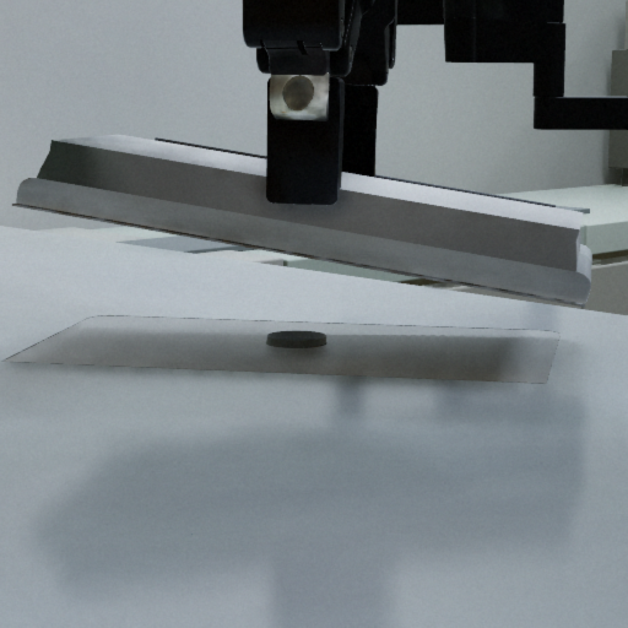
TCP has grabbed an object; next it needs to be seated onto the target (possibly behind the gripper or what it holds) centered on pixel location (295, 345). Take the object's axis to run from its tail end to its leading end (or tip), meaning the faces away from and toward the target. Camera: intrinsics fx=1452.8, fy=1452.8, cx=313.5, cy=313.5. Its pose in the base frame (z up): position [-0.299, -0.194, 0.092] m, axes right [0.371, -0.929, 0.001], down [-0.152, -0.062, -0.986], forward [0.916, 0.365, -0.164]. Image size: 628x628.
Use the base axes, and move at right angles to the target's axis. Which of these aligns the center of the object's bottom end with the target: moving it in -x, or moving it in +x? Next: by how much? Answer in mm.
2.2 mm +x
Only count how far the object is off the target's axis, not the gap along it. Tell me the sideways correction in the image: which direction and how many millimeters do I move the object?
Left, 8.2 mm
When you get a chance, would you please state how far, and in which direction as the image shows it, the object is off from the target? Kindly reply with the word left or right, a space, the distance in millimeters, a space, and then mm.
right 8.2 mm
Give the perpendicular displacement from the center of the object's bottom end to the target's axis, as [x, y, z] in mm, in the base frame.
[2.2, 9.7, 0.0]
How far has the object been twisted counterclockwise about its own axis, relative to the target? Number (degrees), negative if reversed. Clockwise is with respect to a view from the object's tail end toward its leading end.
1
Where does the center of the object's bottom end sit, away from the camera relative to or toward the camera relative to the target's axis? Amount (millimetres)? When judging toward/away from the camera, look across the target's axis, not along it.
Hard to tell from this view: probably between 13.0 mm toward and 3.0 mm toward. I'd look again from closer, or from another side.
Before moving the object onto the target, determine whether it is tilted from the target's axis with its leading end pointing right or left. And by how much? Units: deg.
9° left
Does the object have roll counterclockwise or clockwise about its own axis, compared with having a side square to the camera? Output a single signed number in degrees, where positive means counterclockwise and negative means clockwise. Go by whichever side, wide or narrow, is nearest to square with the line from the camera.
-8
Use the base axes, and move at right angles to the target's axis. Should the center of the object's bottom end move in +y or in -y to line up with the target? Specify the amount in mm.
9.7 mm +y
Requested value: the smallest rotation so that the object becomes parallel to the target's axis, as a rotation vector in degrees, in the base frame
[-8, -3, 0]
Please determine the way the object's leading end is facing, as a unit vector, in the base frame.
[-0.05, 0.14, -0.99]
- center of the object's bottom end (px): (319, 239)
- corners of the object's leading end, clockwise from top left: (7, 205), (109, 186), (586, 269), (592, 308)
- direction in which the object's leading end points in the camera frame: [-0.15, 0.97, 0.17]
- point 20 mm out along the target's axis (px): (295, 286)
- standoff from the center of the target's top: 36.5 mm
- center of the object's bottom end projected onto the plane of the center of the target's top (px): (319, 348)
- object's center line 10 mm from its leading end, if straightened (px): (319, 209)
